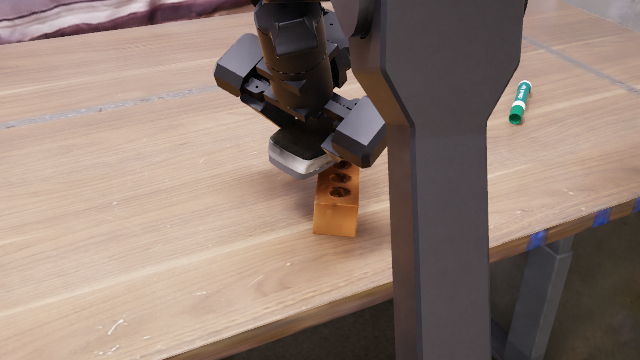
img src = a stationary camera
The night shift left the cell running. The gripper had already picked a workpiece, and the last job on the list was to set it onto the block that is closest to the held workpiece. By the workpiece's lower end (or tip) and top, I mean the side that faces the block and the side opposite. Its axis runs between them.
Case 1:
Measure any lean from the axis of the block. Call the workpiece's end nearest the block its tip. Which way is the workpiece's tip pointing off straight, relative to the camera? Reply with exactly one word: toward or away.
away
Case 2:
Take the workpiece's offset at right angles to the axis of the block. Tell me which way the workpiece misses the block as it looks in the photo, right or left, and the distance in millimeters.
Left, 29.5 millimeters
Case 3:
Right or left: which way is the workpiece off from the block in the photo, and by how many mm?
Left, 29.5 mm
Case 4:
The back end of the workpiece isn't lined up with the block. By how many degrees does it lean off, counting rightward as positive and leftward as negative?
+9°
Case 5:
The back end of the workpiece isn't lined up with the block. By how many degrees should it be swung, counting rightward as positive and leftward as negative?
-9°
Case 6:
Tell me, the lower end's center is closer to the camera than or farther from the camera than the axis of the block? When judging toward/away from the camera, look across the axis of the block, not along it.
farther
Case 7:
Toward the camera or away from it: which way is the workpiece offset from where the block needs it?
Away
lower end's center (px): [312, 153]
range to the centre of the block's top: 81.5 cm
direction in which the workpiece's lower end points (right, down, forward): [-0.22, 0.80, 0.55]
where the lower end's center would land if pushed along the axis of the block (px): [311, 172]
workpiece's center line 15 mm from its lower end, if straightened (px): [313, 141]
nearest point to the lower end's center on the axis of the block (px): [340, 159]
